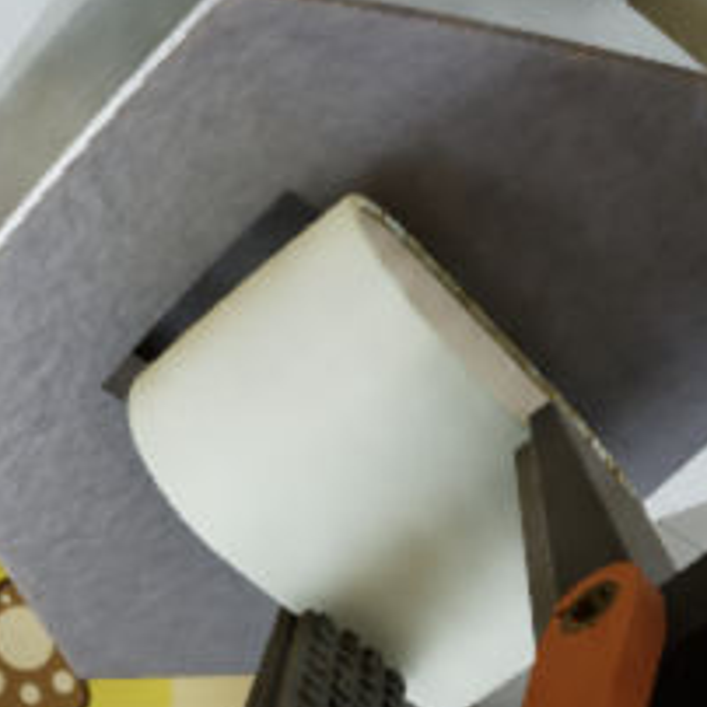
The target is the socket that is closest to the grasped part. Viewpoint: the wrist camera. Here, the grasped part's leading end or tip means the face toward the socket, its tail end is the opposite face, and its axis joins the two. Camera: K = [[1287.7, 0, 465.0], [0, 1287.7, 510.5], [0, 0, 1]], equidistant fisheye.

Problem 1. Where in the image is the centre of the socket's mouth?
(362, 403)
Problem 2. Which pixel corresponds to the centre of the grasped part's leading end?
(392, 403)
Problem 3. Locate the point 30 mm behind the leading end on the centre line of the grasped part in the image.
(424, 511)
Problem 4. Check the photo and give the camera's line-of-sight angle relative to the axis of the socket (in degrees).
41 deg
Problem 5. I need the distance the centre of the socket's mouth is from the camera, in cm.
21.2 cm
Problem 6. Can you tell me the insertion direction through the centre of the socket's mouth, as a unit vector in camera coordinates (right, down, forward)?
[-0.33, -0.66, 0.68]
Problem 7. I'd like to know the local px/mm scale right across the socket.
6.1
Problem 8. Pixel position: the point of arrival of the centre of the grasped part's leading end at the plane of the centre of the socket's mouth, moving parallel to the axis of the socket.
(382, 383)
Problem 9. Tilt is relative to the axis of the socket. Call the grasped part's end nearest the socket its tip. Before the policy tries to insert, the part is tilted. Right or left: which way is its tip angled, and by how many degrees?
Right, 5 degrees
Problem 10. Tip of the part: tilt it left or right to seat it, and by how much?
Left by 5°
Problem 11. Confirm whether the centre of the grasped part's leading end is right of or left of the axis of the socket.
Right
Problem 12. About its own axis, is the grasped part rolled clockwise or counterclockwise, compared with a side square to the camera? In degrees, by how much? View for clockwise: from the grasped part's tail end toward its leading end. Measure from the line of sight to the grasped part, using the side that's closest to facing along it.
Counterclockwise, 26 deg
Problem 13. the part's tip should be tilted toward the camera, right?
yes
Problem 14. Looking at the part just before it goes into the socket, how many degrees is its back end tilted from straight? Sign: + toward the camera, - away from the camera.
+10°
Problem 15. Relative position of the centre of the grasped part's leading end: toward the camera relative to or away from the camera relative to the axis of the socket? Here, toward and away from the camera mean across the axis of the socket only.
Toward
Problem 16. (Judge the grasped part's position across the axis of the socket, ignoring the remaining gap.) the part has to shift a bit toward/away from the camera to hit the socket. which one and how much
away, 1.9 mm
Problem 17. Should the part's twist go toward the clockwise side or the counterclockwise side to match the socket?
counterclockwise
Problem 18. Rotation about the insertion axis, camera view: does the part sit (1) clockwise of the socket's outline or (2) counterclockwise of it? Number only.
1
